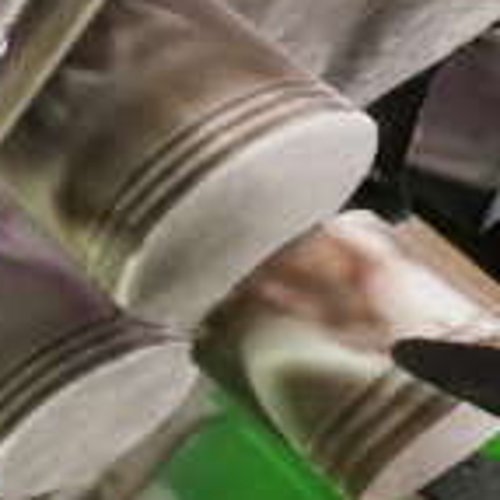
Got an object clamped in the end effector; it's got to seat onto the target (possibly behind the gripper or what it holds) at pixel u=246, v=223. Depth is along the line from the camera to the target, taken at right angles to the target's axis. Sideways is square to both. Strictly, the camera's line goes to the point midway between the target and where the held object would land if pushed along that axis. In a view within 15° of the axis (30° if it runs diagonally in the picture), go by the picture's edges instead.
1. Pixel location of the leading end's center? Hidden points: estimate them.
(279, 290)

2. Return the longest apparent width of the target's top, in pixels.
315 px

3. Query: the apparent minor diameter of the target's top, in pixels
111 px

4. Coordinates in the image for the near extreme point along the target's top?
(203, 182)

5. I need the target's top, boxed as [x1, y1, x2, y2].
[118, 112, 378, 321]

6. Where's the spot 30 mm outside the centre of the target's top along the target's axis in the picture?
(333, 302)

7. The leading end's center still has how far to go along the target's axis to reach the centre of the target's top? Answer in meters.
0.020 m

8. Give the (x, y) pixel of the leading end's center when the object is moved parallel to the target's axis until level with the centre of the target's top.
(222, 237)

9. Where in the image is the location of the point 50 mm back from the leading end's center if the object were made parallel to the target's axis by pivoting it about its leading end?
(437, 438)

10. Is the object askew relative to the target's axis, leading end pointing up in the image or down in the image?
down

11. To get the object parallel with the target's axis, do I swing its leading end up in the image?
yes

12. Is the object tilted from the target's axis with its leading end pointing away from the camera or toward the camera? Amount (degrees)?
toward, 3°

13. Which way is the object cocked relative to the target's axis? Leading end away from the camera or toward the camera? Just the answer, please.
toward

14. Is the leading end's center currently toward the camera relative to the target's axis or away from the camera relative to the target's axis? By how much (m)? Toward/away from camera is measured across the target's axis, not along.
Hard to tell from this view: somewhere between 0.006 m toward and 0.005 m away. A closer look or another angle would help.

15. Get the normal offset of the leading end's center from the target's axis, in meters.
0.007 m
